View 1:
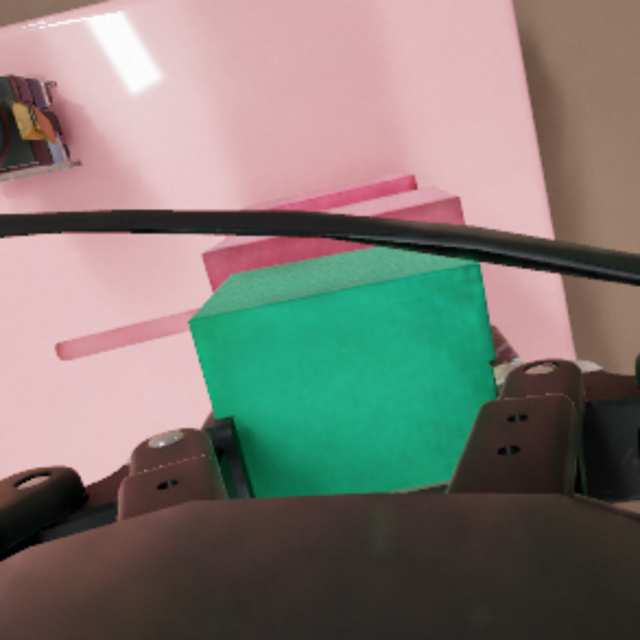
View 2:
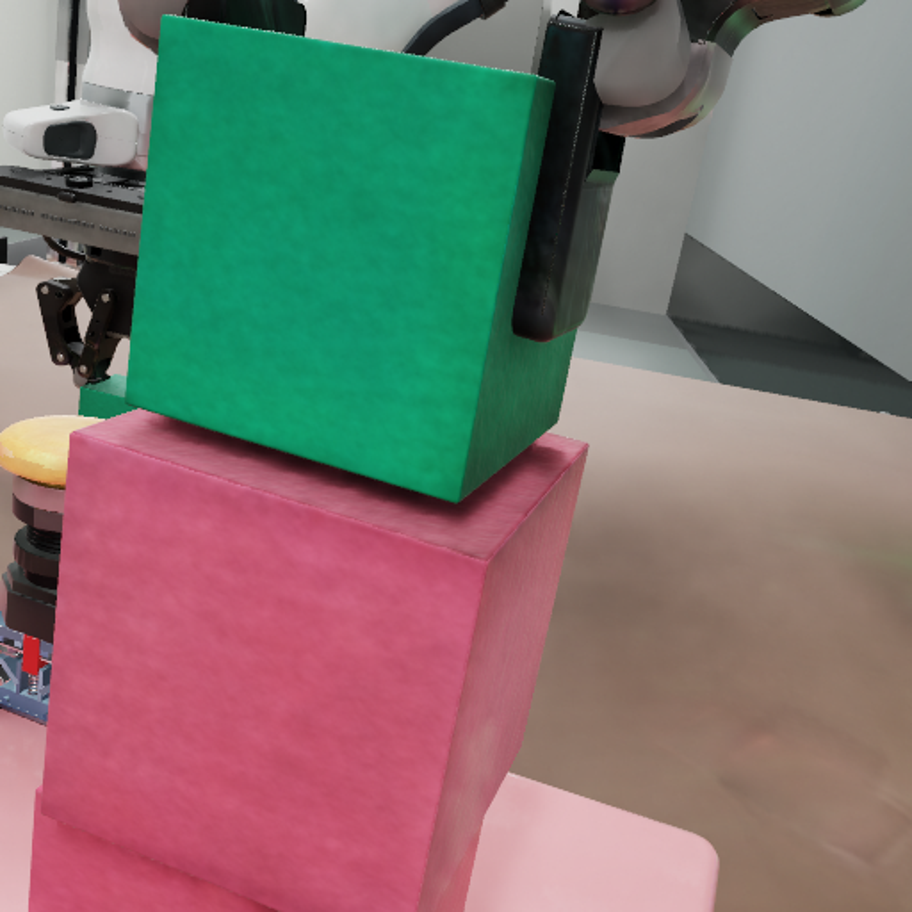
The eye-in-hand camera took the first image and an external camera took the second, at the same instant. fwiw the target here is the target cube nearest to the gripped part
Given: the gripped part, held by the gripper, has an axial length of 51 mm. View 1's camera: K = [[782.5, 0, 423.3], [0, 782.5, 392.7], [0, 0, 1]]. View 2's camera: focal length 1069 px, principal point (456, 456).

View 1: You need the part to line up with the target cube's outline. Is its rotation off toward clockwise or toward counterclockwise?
It's off toward clockwise.
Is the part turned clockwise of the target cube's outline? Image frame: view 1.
Yes.
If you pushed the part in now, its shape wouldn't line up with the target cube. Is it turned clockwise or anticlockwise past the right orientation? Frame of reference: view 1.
It's turned clockwise past it.
